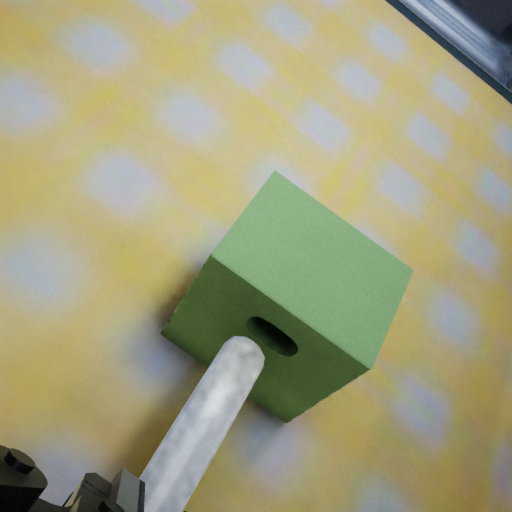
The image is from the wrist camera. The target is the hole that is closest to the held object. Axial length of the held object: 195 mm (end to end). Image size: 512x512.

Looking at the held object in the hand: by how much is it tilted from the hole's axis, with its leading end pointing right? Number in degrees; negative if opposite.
1.0
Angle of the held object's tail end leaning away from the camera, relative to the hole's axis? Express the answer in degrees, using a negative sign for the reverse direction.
0.8
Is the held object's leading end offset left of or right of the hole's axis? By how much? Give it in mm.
4.5 mm left
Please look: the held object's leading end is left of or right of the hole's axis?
Left
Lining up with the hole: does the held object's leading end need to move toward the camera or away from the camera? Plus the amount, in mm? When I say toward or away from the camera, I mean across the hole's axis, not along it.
3.6 mm away
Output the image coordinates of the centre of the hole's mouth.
(271, 336)
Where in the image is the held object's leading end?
(252, 342)
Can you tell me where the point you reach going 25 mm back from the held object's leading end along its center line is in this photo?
(211, 405)
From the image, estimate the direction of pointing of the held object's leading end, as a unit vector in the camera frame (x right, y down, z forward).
[0.47, -0.65, 0.61]
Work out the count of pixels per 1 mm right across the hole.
3.1
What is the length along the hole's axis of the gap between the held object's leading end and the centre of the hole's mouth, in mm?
7.7
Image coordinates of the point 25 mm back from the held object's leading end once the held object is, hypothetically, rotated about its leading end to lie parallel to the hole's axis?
(213, 406)
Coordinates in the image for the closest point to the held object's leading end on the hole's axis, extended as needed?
(261, 354)
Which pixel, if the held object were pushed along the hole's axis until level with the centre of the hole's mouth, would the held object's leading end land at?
(263, 324)
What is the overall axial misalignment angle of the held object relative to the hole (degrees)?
1.3
